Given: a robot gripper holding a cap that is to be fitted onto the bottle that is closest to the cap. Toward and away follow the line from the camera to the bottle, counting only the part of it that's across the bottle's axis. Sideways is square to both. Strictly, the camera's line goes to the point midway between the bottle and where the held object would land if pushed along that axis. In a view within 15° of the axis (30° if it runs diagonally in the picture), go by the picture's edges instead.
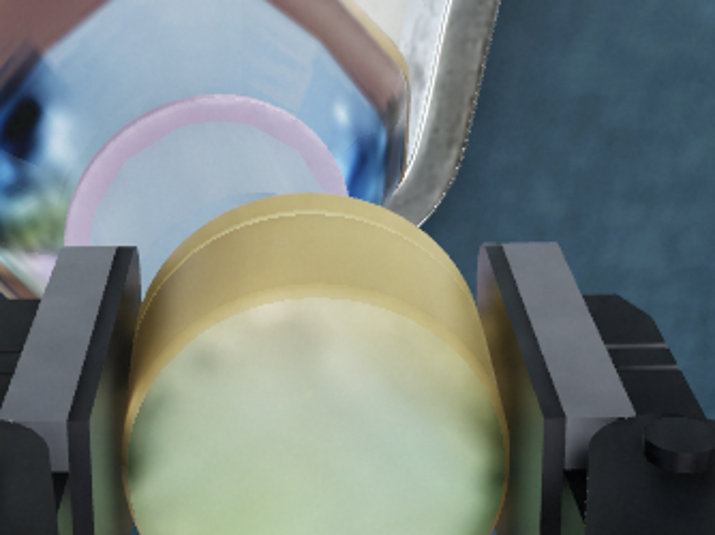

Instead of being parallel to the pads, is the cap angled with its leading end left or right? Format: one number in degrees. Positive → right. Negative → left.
-1
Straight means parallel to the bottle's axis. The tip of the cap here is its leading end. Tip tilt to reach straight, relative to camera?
7° toward the camera.
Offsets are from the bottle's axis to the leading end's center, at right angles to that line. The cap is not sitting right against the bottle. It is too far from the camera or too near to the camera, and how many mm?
Too near to the camera, by 6.8 mm.
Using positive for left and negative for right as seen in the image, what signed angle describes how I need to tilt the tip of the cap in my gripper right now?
11°
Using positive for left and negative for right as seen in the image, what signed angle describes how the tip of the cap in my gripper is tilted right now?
-11°
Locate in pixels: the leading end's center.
(308, 354)
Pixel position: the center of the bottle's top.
(247, 309)
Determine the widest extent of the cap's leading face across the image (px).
349
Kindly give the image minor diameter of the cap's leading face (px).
315
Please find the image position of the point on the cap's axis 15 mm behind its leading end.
(311, 435)
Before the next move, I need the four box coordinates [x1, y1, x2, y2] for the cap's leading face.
[134, 191, 482, 508]
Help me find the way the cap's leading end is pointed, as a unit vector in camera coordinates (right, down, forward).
[0.00, -0.29, 0.96]
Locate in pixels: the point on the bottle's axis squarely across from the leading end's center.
(302, 428)
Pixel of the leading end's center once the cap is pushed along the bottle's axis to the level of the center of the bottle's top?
(251, 244)
